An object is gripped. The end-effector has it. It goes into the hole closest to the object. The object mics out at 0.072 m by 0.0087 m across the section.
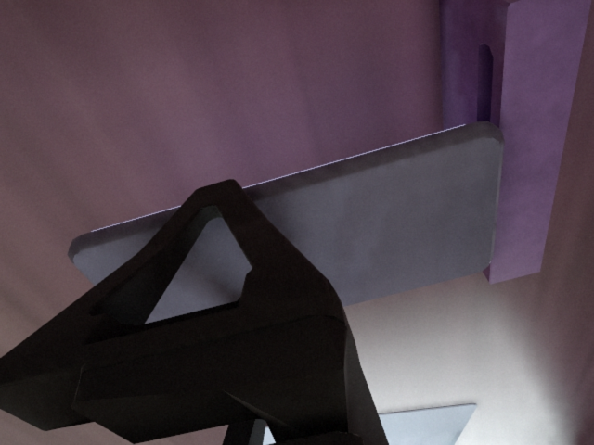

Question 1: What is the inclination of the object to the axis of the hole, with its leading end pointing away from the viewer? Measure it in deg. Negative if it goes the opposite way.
0

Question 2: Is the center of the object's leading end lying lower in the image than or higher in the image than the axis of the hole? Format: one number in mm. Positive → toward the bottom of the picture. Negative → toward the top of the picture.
22.0

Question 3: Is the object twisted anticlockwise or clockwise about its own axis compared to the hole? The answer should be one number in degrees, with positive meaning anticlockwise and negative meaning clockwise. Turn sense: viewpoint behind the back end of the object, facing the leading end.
-2

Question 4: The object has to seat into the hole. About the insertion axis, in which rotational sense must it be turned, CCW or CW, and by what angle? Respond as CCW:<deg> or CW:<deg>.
CCW:2

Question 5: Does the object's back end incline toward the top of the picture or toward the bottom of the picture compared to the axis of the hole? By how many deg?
0°

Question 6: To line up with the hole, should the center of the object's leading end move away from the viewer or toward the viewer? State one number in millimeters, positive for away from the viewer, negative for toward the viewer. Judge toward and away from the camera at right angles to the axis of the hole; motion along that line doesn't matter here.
-0.2

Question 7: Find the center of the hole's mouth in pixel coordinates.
(482, 144)

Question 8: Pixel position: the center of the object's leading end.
(496, 202)

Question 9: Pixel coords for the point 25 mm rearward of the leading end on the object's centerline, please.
(428, 220)

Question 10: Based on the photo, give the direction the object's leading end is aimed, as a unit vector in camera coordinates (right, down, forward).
[0.96, -0.26, -0.09]

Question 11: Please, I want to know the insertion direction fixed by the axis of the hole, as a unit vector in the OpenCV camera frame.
[0.96, -0.27, -0.09]

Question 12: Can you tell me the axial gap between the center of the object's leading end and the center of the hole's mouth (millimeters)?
1.0 mm

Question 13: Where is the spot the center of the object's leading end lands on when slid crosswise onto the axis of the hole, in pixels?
(479, 145)
